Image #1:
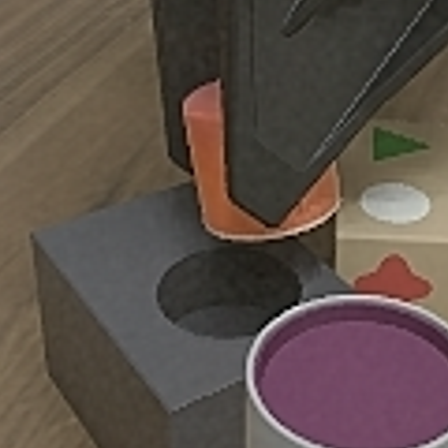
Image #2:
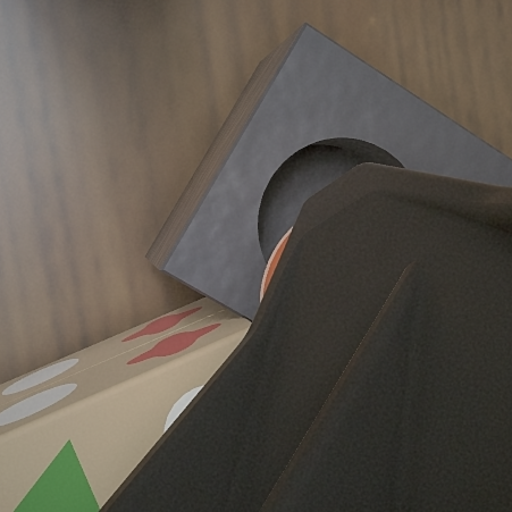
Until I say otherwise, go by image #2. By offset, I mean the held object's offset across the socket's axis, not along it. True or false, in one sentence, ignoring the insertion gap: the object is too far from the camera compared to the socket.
False, it is not too far from the camera.

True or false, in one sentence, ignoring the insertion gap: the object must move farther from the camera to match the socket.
True, it must move farther from the camera.

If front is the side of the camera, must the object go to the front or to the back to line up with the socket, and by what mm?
To the back, 2.1 mm.

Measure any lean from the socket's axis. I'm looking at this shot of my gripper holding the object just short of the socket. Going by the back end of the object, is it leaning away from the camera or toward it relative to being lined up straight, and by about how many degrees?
Away from the camera, 14°

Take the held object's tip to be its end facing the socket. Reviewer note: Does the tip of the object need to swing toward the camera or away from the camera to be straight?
The tip needs to swing 14° away from the camera.

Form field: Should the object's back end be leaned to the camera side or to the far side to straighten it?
The back end should be leaned 14° to the camera side.

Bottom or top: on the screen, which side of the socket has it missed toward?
bottom

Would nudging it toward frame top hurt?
No
